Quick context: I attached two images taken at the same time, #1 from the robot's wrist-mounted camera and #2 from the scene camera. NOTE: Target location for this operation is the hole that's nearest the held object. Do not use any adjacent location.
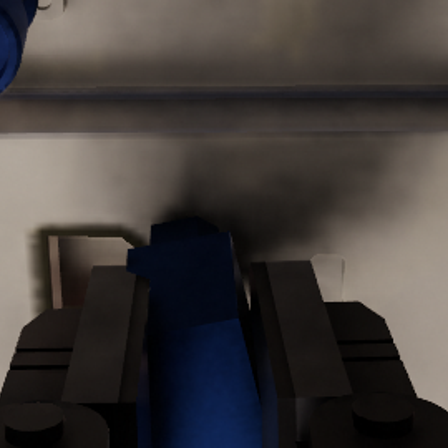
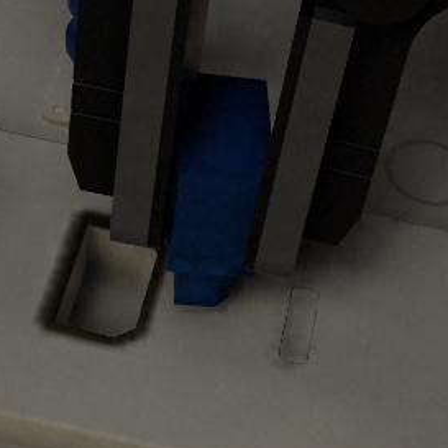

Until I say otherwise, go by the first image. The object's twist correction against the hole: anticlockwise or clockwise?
The twist correction is clockwise.

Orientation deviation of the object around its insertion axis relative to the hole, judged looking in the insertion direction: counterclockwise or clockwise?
counterclockwise

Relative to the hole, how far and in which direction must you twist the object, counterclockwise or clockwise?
Twist it 12.3° clockwise.

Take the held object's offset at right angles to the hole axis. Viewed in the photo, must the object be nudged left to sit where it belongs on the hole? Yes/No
Yes

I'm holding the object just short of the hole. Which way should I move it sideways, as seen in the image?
Left.

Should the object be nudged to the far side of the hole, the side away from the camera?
Yes

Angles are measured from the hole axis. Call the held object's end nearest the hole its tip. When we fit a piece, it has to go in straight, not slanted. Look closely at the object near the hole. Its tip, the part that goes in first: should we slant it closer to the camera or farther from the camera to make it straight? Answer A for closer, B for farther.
A

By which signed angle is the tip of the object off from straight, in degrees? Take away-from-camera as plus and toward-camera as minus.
+5.4°

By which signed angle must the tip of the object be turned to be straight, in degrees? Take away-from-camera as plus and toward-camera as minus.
-5.4°

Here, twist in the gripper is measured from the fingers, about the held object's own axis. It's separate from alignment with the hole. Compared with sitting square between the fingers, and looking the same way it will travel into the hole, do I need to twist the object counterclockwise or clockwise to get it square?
clockwise

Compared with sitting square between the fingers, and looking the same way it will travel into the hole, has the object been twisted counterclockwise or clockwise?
counterclockwise

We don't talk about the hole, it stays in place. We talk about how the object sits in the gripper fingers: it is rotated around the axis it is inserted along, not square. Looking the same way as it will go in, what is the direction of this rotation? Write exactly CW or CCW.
CCW
